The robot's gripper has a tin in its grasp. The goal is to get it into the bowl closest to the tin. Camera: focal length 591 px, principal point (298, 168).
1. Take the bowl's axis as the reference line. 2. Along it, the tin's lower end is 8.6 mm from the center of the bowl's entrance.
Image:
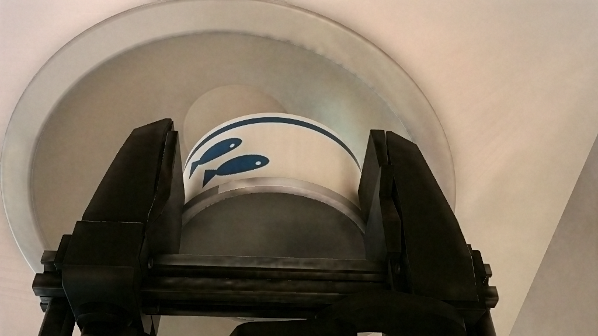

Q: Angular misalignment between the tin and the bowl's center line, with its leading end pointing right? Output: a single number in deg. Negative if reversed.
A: -1
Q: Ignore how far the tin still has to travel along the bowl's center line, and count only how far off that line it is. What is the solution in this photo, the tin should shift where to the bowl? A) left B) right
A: A
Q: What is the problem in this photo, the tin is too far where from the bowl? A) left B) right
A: B
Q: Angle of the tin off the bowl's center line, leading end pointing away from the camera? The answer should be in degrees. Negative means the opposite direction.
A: -12
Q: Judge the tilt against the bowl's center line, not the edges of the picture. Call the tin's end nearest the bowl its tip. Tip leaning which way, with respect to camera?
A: Toward the camera.
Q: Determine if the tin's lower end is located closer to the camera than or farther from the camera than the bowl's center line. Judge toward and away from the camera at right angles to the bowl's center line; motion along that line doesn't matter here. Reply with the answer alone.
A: closer
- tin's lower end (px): (273, 186)
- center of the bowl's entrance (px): (231, 221)
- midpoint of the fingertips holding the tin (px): (275, 155)
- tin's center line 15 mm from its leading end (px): (272, 220)
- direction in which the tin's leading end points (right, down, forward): [-0.01, -0.69, 0.72]
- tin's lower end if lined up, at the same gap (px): (229, 236)
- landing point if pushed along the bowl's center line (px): (273, 172)
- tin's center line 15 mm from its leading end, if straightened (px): (272, 213)
